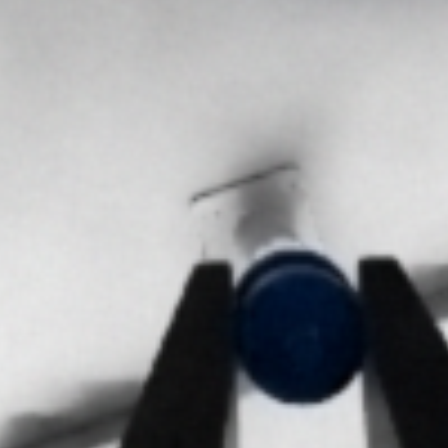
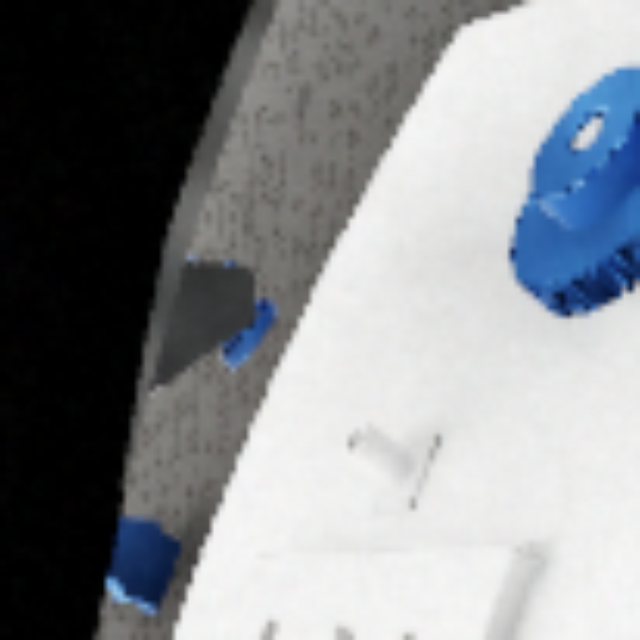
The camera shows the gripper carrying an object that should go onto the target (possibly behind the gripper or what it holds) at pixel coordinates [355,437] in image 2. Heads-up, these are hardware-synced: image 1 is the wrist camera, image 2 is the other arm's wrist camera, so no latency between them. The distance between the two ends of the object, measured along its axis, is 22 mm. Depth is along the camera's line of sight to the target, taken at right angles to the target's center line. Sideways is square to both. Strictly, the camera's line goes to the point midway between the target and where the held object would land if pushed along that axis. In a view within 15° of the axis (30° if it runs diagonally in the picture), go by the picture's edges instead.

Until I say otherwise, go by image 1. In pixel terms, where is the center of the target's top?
(280, 264)
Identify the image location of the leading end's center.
(293, 312)
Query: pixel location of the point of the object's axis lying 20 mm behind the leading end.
(306, 349)
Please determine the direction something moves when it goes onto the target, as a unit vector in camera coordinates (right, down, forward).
[-0.18, -0.09, 0.98]
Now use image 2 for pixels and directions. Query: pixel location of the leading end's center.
(254, 338)
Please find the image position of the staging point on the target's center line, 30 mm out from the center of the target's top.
(256, 363)
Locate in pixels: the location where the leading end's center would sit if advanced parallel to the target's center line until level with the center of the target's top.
(356, 415)
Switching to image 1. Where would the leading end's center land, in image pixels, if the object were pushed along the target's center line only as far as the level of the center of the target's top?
(243, 240)
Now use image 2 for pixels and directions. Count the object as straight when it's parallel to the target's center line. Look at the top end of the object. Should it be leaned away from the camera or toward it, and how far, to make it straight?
Toward the camera, 9 degrees
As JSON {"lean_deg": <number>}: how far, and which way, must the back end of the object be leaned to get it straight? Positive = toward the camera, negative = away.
{"lean_deg": 9}
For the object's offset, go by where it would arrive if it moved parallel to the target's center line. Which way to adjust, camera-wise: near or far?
Near.
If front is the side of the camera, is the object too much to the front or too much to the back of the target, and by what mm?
Too much to the back, 5.4 mm.
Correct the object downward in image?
Yes
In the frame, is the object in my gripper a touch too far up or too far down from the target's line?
up
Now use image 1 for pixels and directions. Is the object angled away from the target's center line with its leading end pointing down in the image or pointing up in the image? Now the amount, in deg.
Down, 8°
